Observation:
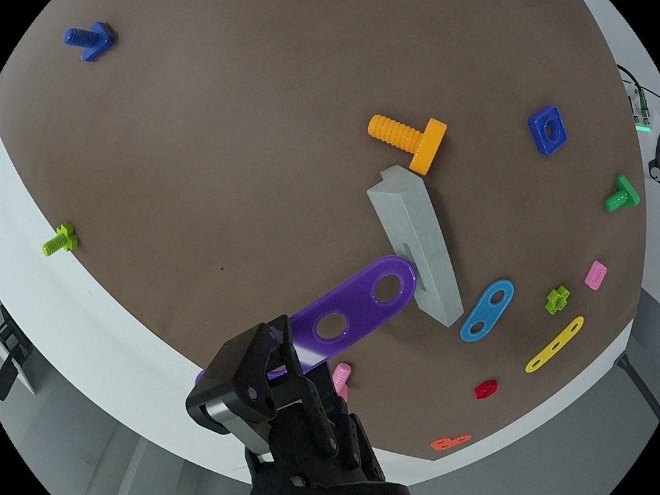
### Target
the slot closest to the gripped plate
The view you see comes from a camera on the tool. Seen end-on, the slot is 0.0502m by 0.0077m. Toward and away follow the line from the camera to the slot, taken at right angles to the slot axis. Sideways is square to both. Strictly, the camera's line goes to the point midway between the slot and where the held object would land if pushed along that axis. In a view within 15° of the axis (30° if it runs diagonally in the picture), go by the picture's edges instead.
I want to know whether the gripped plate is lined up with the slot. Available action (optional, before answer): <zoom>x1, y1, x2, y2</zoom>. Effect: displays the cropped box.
<zoom>290, 200, 500, 410</zoom>
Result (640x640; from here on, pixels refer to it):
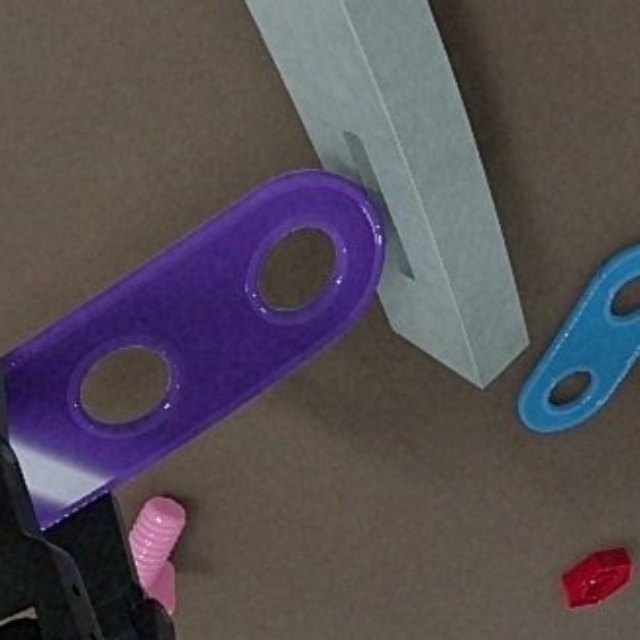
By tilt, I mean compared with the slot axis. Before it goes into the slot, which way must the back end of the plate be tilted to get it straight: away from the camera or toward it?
The back end must be tilted 3.5° toward the camera.
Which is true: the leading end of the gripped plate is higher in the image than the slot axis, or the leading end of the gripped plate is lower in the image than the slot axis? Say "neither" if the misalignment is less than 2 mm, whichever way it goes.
neither
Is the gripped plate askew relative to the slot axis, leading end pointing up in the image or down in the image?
down
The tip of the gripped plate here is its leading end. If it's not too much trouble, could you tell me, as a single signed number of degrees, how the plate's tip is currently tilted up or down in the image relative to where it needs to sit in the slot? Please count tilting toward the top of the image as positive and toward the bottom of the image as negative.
-3.2°
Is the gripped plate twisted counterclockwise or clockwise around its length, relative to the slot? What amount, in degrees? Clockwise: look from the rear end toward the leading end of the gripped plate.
1.4° counterclockwise
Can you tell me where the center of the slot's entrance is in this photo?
[381, 209]
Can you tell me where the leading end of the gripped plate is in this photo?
[377, 211]
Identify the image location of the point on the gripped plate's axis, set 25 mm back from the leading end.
[301, 266]
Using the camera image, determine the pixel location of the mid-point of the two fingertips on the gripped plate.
[21, 436]
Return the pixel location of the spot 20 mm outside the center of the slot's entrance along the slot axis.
[324, 256]
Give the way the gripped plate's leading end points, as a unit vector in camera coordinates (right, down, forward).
[0.84, -0.54, 0.10]
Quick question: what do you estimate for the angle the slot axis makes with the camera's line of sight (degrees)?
67.6
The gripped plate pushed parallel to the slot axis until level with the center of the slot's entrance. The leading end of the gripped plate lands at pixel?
[380, 209]
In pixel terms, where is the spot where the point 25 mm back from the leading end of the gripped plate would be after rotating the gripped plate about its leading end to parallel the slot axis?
[305, 270]
